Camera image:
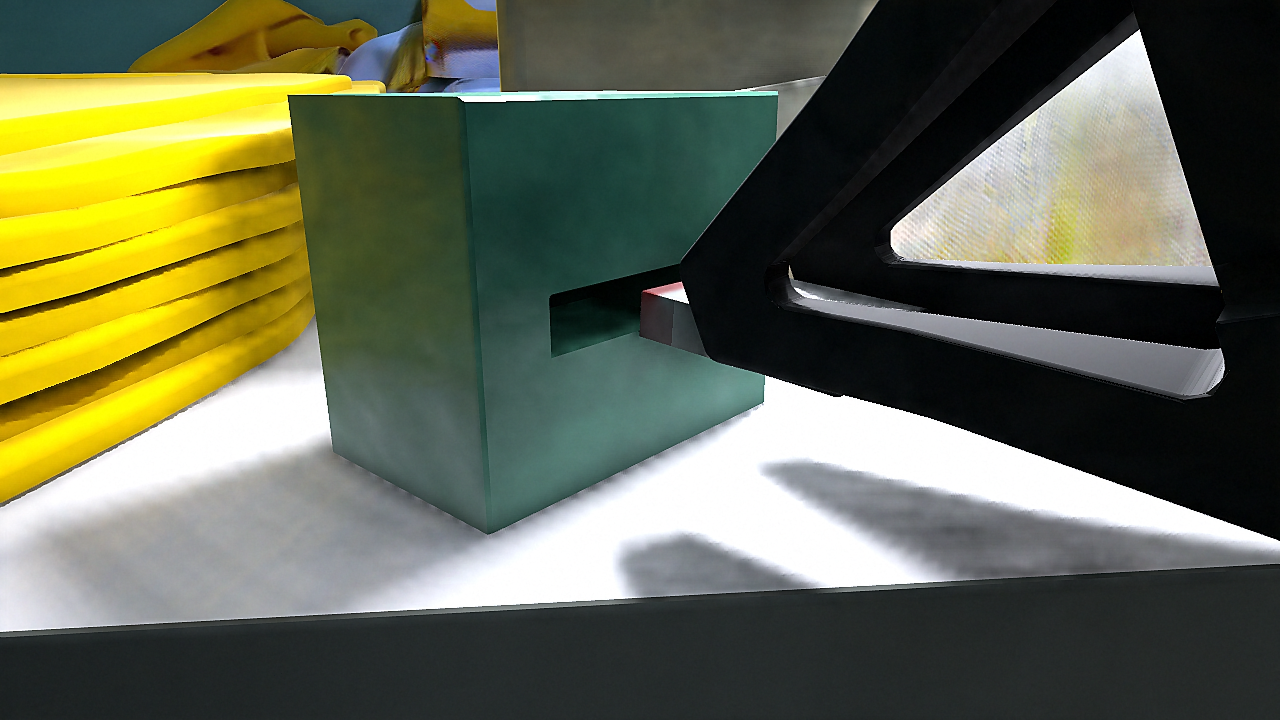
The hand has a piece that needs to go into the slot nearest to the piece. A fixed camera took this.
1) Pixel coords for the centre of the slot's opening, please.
(621, 307)
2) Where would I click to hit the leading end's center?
(692, 299)
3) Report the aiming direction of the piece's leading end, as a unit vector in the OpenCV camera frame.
[-0.75, -0.26, 0.61]
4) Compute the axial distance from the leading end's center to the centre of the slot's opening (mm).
0.5
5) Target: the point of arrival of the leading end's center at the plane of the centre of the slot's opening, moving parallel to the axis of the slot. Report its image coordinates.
(690, 298)
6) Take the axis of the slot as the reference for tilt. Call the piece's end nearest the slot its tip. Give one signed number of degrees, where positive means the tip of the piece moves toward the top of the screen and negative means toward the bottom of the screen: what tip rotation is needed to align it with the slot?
-3
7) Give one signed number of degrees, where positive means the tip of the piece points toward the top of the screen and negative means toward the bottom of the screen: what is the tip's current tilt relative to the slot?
3
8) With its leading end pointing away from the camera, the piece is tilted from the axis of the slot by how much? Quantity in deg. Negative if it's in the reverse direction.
-1
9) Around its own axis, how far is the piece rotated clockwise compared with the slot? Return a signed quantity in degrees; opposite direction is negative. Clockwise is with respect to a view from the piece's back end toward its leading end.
1
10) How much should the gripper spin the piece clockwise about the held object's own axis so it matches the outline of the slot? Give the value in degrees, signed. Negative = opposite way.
-1
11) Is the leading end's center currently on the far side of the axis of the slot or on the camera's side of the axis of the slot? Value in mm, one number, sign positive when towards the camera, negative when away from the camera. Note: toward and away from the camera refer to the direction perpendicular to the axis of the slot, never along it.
-15.6
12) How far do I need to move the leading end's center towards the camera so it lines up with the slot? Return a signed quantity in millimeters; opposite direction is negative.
15.6
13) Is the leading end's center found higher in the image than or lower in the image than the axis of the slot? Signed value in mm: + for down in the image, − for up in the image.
-3.4
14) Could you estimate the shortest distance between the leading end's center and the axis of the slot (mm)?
16.0
